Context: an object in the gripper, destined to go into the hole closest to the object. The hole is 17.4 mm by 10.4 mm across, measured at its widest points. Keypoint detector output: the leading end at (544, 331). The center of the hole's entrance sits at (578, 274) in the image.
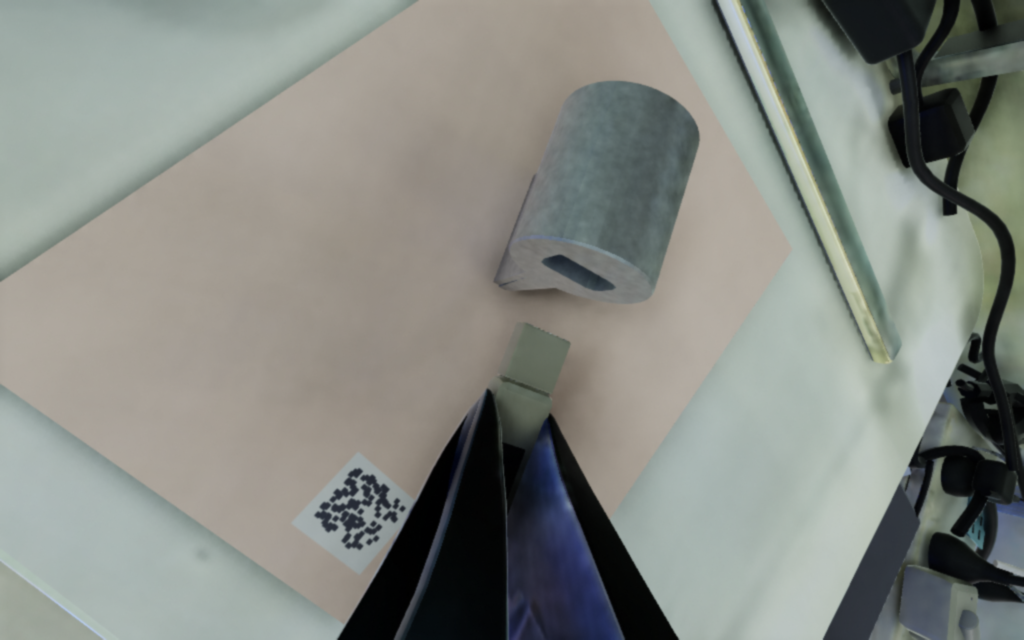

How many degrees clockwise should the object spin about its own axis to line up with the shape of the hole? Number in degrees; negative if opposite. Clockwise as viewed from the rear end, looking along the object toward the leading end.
2
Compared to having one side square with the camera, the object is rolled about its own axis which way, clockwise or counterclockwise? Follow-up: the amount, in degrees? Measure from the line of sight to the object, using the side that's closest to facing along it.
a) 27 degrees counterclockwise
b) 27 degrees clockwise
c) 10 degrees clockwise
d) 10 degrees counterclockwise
b
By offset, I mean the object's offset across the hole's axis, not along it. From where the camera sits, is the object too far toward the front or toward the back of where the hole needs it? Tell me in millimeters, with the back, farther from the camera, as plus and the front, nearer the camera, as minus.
-3.2 mm
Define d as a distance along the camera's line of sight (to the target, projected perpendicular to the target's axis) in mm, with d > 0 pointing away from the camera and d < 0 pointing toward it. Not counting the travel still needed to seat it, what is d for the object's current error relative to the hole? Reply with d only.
-3.2
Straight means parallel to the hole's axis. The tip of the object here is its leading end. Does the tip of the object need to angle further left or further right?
Further left
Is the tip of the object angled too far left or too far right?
Too far right
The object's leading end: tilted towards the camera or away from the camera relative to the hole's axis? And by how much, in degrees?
Towards, 5 degrees
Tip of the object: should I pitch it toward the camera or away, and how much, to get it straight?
Away, 5°
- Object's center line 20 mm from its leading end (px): (510, 420)
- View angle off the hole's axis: 71 degrees
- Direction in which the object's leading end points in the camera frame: [0.36, -0.93, 0.10]
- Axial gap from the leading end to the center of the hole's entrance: 15.6 mm
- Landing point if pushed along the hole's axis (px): (567, 265)
